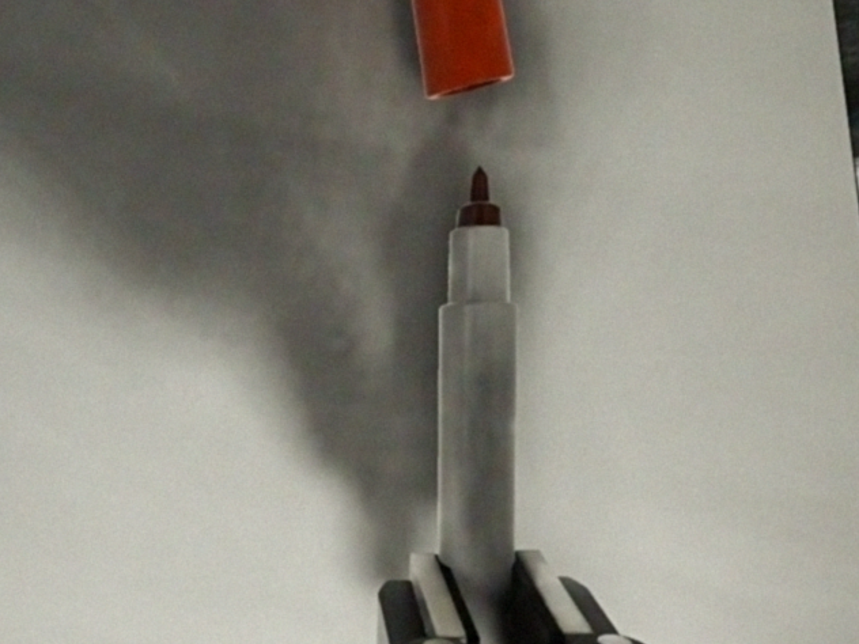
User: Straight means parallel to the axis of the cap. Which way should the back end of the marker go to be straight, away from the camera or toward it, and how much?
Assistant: Away from the camera, 15 degrees.

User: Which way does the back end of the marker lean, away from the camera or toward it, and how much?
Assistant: Toward the camera, 15 degrees.

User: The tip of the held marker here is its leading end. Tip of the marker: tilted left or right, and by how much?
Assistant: Right by 10°

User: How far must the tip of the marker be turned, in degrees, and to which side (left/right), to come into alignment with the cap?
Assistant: 10 degrees, left

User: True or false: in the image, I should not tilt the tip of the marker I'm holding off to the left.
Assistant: False
